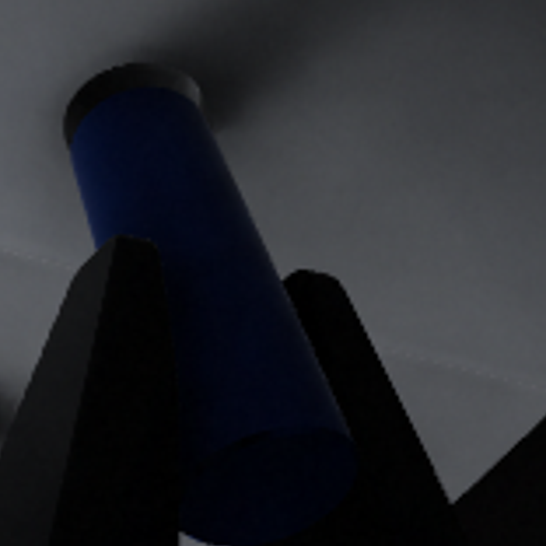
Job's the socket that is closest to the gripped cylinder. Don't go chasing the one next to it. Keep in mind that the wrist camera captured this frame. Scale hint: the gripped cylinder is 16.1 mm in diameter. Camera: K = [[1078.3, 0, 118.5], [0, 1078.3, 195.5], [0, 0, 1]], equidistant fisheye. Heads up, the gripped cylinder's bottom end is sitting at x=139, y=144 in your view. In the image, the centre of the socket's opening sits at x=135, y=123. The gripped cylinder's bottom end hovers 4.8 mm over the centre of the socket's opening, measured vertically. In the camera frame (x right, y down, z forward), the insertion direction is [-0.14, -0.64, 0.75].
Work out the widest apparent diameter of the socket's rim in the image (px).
142 px
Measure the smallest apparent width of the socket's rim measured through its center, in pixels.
112 px
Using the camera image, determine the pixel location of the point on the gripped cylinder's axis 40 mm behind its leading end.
x=237, y=408
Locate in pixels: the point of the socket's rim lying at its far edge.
x=149, y=176
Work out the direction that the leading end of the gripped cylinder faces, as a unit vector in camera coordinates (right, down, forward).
[-0.20, -0.61, 0.77]
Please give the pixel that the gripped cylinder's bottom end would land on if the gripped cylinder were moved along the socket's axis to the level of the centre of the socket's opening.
x=133, y=119
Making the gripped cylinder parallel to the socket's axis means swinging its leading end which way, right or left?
right
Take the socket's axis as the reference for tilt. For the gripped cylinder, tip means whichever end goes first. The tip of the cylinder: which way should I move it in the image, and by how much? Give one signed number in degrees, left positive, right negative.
-4°
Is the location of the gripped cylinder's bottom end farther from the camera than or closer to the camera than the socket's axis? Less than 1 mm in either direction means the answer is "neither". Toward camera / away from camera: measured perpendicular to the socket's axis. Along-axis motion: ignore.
neither
